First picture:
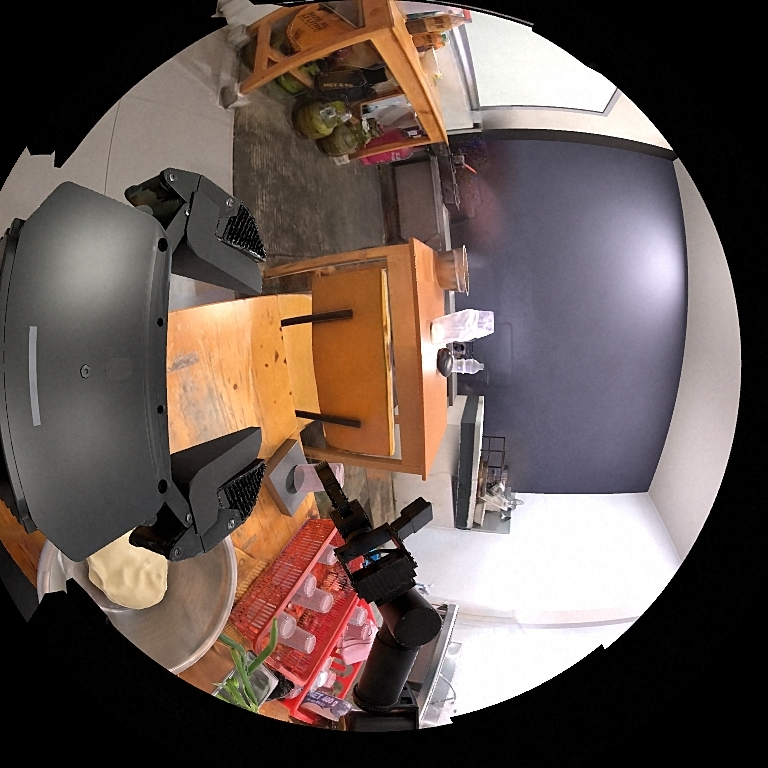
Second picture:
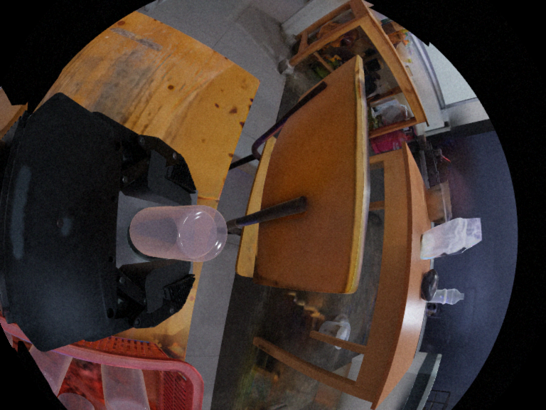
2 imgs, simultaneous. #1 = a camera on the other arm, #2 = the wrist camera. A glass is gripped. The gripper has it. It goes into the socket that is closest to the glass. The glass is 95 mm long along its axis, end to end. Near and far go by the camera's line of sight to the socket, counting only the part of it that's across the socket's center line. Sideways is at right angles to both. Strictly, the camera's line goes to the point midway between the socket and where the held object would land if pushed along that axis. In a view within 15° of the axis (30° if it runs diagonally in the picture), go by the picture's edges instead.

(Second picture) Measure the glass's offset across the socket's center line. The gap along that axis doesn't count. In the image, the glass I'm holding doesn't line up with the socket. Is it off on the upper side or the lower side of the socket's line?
upper
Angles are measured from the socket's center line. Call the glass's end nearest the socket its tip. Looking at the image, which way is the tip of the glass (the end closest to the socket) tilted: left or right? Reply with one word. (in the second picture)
left
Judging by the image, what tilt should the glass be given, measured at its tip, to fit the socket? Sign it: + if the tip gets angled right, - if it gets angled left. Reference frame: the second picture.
19°
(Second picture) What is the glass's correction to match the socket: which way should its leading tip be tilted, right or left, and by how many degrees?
Right, 19 degrees
